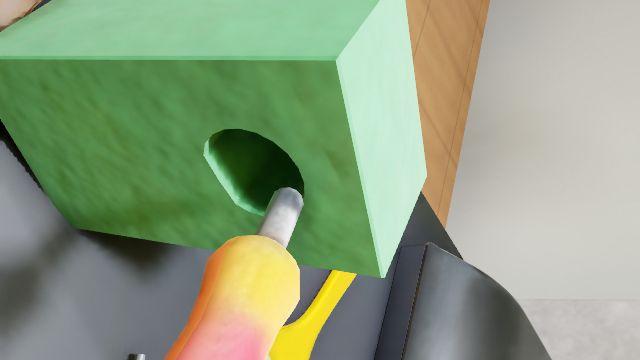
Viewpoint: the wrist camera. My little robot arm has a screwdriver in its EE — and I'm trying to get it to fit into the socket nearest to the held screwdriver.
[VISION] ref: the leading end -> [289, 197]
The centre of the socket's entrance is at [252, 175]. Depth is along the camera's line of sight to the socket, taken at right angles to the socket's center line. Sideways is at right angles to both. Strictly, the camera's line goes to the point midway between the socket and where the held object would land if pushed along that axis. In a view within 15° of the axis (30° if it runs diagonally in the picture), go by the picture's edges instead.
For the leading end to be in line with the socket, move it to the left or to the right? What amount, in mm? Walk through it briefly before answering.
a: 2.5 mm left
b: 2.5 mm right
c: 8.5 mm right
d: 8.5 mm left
Leading end at [289, 197], socket at [252, 175]
Gap along the axis ≈ 3.1 mm
Pushed straight in, it lands at [295, 187]
Its miss has a component of 42.7 px to the right
Scale that way ≈ 5.04 px/mm
Offset = 42.7 / 5.04 = 8.5 mm
=> d
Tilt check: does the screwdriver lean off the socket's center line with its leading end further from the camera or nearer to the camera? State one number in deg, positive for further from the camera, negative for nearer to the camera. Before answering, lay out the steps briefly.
If it were straight, the screwdriver would be seen about 50° from end-on
It's seen about 43° from end-on
Its rear end leans 50 - 43 = 7° nearer to the camera, so its leading end points further from the camera
=> 7
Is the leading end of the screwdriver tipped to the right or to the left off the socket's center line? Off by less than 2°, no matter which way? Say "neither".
left
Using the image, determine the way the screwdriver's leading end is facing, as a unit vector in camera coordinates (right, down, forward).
[0.23, -0.60, 0.76]
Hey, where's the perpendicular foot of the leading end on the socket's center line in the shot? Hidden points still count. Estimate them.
[245, 184]
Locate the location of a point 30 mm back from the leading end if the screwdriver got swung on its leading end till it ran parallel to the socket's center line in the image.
[211, 319]
